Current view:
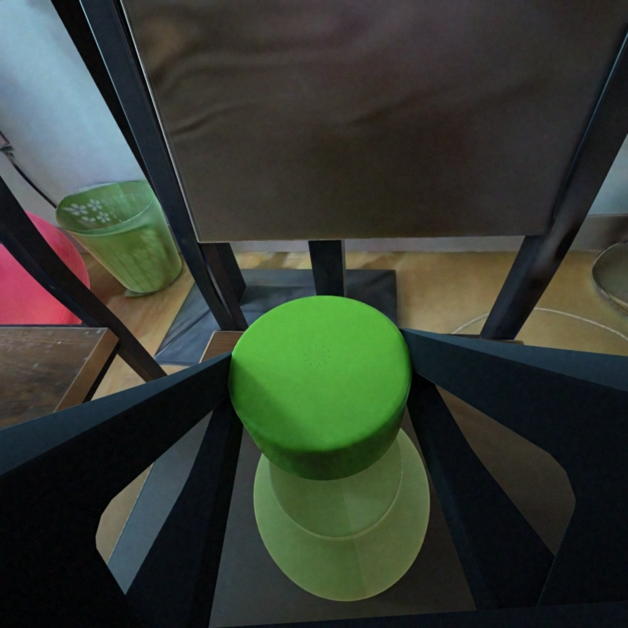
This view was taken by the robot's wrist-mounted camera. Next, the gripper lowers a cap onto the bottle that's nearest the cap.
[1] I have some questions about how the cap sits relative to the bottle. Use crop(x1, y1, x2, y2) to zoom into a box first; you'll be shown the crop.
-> crop(190, 200, 560, 570)
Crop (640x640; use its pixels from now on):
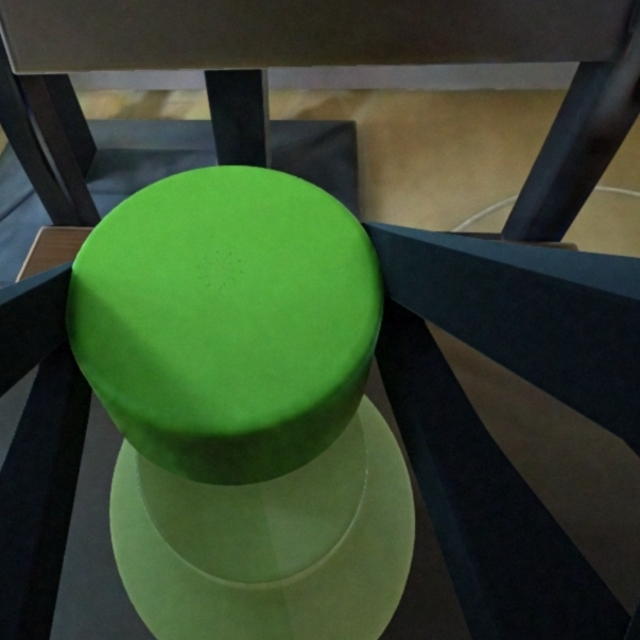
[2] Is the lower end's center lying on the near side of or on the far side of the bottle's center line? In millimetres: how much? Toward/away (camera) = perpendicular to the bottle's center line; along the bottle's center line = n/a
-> 14 mm to the far side
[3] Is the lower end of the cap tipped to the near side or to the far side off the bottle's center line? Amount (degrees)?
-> 3 degrees to the near side
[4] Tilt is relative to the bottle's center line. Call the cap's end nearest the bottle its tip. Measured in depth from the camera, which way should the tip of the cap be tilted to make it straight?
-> Away from the camera
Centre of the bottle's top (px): [247, 440]
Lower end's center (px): [231, 341]
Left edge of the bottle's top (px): [133, 464]
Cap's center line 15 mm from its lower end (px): [223, 295]
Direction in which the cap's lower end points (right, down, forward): [0.10, 0.69, 0.72]
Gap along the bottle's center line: 10 mm
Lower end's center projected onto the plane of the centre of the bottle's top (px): [235, 364]
